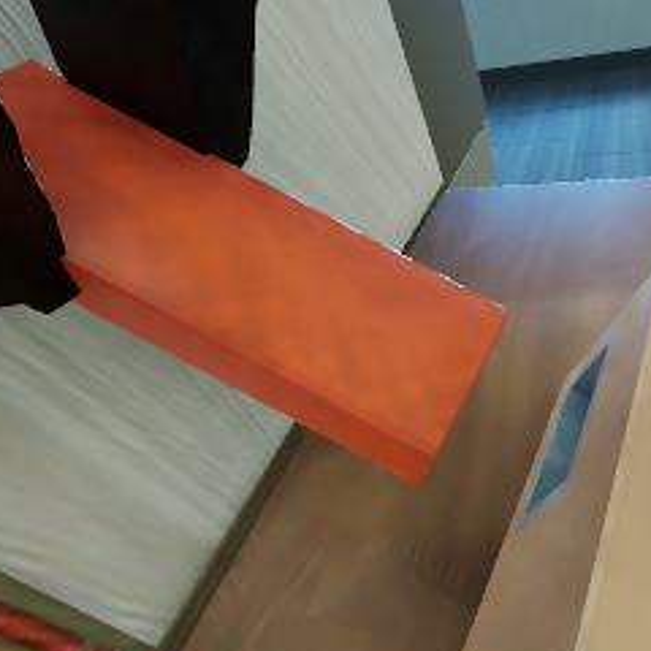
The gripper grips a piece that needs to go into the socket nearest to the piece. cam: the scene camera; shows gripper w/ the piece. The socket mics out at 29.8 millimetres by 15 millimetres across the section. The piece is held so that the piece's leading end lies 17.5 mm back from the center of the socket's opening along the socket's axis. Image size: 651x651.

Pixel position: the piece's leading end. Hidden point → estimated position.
[465, 397]
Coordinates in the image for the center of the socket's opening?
[568, 425]
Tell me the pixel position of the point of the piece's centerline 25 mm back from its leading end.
[324, 322]
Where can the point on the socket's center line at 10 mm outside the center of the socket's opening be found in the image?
[516, 397]
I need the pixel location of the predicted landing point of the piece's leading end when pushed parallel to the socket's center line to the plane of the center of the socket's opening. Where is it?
[565, 451]
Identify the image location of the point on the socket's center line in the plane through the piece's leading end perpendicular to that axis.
[477, 376]
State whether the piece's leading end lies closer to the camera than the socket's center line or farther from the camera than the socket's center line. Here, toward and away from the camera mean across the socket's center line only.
Closer
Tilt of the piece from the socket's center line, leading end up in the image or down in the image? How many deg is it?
0°
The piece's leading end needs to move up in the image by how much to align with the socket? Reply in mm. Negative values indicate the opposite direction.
+3.9
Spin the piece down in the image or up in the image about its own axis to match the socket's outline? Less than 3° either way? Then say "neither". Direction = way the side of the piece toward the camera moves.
Up
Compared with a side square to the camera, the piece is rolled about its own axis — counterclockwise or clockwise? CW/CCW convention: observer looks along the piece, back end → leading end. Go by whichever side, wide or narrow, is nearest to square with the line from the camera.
Counterclockwise
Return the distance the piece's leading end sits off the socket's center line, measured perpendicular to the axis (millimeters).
7.9
